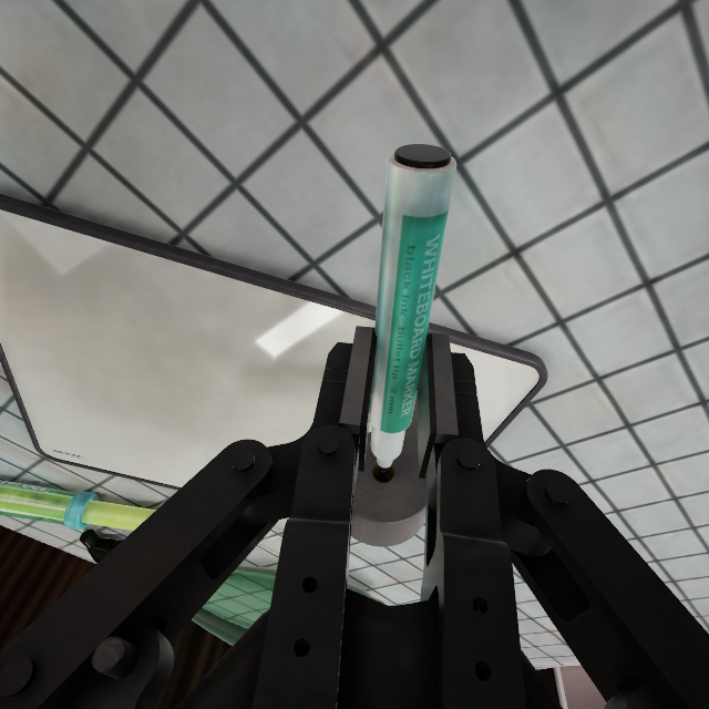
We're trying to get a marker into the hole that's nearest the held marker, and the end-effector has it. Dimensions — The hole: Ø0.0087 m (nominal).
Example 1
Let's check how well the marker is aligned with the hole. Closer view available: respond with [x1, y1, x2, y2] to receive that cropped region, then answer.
[320, 420, 440, 540]
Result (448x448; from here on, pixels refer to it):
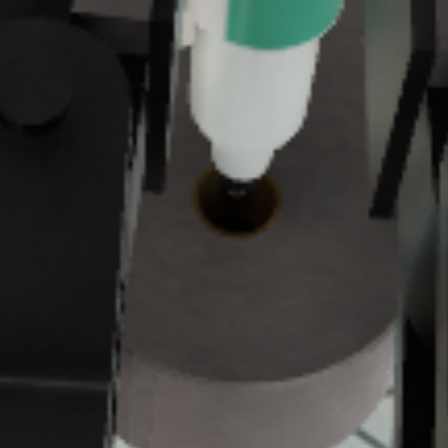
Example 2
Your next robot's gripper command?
It's lined up and straight, so slide it straight in.
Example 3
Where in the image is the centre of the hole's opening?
(236, 198)
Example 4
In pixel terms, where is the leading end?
(236, 191)
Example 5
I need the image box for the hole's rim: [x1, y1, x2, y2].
[197, 164, 276, 233]
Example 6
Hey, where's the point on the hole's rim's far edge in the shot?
(241, 164)
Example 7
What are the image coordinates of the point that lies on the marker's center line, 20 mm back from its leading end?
(250, 81)
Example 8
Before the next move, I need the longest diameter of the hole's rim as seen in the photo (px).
79
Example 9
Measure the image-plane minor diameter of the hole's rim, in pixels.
68
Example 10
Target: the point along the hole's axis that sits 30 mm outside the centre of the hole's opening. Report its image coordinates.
(259, 29)
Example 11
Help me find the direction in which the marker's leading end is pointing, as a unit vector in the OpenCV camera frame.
[-0.02, 0.73, 0.68]
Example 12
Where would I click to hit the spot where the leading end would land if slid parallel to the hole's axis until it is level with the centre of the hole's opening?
(235, 202)
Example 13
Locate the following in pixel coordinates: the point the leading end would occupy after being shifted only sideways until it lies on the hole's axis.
(238, 187)
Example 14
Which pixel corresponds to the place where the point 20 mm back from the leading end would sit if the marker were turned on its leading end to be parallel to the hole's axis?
(251, 81)
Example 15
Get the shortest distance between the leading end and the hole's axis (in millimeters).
0.5
